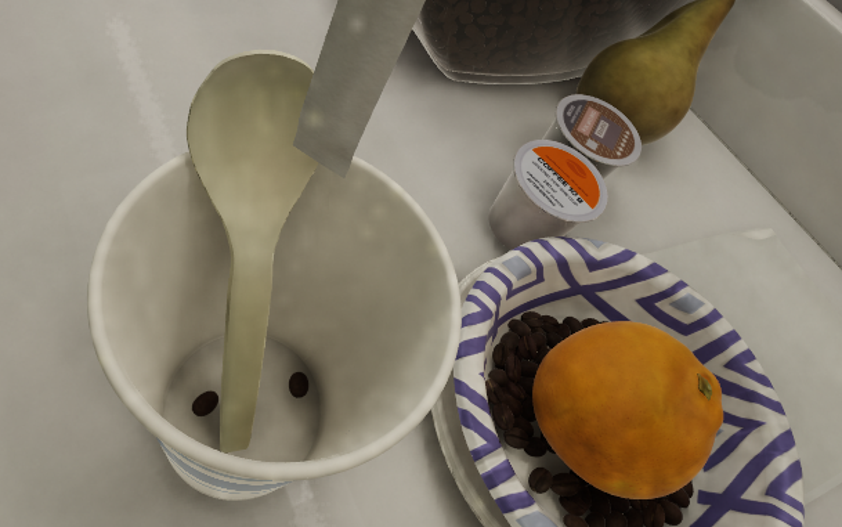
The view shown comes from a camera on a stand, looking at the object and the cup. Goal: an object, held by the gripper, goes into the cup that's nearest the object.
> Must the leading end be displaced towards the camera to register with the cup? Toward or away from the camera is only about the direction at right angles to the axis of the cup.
Yes

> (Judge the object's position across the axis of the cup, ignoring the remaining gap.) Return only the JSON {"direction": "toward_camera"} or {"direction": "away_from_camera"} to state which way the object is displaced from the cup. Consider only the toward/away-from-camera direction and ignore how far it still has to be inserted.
{"direction": "away_from_camera"}

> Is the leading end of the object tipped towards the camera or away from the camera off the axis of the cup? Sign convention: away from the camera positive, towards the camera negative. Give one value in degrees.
-0.9

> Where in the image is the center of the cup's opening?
(290, 276)

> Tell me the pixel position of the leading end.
(318, 161)

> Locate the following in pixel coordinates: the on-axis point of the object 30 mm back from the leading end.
(362, 53)

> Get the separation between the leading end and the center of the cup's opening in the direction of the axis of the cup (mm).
34.9 mm
